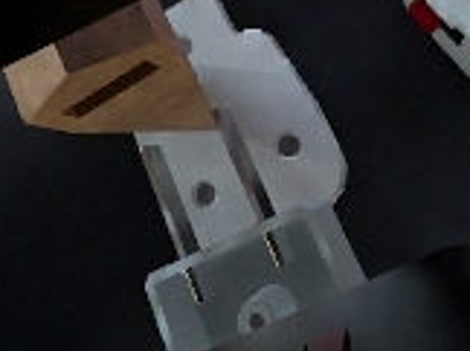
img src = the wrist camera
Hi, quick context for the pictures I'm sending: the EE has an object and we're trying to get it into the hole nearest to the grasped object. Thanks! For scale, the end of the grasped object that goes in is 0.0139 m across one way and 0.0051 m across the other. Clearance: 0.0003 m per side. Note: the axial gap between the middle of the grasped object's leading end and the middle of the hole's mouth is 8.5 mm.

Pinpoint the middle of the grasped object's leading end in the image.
(184, 128)
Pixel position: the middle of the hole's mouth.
(111, 90)
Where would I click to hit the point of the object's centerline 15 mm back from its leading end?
(224, 227)
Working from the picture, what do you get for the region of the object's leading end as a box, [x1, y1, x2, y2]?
[137, 106, 230, 148]
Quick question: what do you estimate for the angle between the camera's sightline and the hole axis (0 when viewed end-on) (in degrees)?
69
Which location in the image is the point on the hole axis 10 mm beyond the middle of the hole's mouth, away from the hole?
(139, 152)
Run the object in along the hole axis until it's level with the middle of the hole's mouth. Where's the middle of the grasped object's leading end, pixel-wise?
(159, 79)
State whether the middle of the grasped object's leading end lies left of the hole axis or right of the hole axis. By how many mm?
7.1 mm right
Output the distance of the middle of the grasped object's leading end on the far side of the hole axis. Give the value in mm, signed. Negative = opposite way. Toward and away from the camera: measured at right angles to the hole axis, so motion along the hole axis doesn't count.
4.9
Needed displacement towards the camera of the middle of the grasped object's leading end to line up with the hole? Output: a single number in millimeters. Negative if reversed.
4.9
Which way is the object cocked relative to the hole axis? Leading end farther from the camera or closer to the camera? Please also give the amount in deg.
4° closer
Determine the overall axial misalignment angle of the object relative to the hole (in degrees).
6
